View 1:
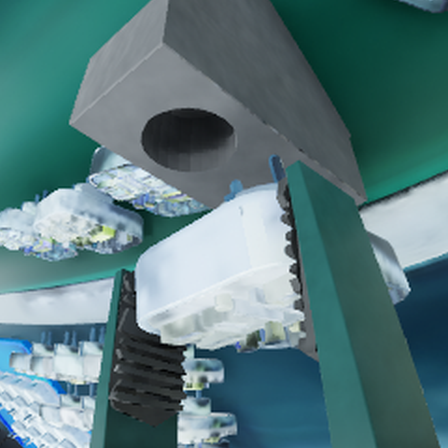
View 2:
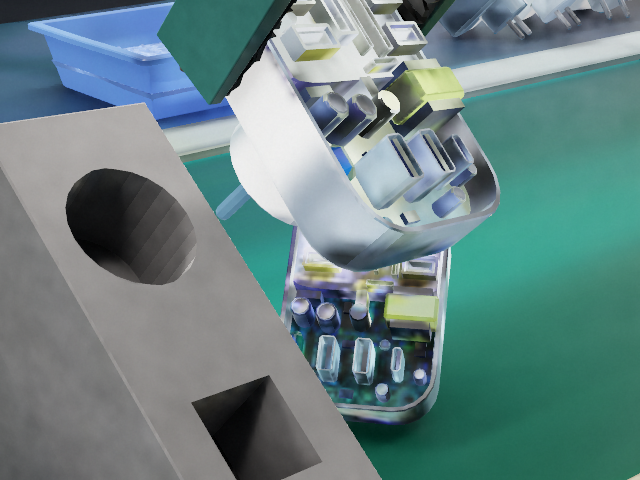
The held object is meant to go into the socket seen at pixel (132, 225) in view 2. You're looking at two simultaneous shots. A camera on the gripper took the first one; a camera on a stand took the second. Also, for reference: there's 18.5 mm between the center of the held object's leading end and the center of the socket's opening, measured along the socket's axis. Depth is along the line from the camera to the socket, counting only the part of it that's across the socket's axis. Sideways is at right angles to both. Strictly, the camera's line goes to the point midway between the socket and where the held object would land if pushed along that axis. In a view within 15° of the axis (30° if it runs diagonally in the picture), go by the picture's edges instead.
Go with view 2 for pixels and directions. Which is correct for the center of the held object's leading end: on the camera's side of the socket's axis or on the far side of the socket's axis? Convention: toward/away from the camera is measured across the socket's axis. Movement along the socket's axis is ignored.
Far side
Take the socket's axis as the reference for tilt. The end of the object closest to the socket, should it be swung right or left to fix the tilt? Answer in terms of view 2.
It should be swung right.
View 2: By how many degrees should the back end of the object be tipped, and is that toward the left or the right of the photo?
6°, toward the left.
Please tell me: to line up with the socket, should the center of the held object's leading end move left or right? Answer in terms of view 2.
Left
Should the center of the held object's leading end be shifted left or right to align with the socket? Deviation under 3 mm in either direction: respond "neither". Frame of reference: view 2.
Left
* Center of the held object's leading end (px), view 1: [254, 169]
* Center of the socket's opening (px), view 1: [189, 142]
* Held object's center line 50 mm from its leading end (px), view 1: [283, 291]
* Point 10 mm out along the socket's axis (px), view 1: [188, 161]
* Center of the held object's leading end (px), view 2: [244, 211]
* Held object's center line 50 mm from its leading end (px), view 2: [351, 108]
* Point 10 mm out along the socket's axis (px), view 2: [147, 204]
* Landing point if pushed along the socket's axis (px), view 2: [214, 249]
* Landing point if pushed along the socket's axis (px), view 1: [250, 133]
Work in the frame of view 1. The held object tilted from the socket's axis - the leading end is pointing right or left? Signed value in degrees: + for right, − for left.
-6
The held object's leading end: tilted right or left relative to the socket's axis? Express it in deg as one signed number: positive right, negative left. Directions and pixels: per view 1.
-6
